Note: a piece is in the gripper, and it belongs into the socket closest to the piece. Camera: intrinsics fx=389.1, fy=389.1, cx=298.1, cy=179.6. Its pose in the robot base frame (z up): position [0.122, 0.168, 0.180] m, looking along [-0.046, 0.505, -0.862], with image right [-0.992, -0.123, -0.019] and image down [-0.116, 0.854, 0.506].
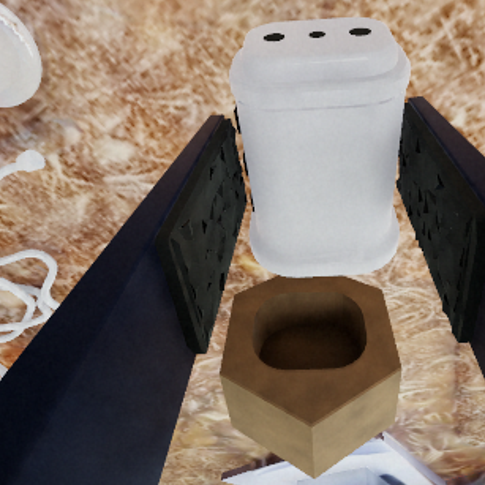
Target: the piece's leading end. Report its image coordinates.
[323, 230]
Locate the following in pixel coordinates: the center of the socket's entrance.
[308, 326]
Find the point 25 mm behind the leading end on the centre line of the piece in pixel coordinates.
[321, 165]
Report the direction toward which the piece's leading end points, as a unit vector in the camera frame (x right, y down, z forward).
[0.06, 0.77, 0.64]
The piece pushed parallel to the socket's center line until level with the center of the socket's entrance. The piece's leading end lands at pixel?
[325, 356]
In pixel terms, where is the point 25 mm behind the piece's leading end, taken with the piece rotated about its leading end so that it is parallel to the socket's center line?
[321, 157]
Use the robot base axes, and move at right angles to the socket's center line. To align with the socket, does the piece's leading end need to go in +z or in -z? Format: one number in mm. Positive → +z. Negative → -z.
-13.8
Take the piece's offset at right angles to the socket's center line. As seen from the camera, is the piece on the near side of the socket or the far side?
near
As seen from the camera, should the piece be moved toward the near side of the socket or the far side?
far
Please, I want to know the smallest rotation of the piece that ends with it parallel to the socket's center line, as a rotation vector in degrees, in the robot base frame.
[9, 2, -1]
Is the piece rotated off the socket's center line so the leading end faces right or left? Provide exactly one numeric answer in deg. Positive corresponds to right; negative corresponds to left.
0.8
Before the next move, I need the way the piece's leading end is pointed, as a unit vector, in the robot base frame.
[-0.18, 0.97, -0.16]
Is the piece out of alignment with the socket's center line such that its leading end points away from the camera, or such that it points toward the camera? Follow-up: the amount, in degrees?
away, 9.2°
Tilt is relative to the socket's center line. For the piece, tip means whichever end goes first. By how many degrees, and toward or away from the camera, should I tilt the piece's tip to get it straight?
9.2 degrees, toward the camera.
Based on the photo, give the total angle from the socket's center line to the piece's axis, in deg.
9.2°
